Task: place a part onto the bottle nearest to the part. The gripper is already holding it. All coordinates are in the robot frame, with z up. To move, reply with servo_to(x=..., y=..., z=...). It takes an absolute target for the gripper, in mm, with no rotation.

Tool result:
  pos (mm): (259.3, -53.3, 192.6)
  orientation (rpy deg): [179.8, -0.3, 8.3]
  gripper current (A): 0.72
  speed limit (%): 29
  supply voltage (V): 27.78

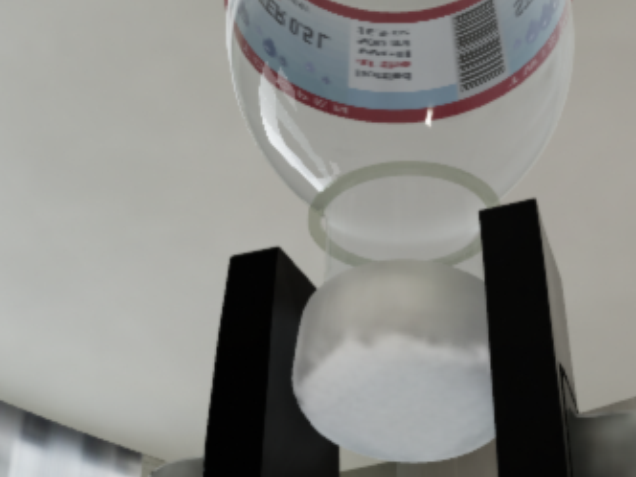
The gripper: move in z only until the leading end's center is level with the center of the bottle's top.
servo_to(x=259.3, y=-53.3, z=185.4)
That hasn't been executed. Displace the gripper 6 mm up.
servo_to(x=259.3, y=-53.3, z=198.6)
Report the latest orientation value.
[179.8, -0.3, 8.3]
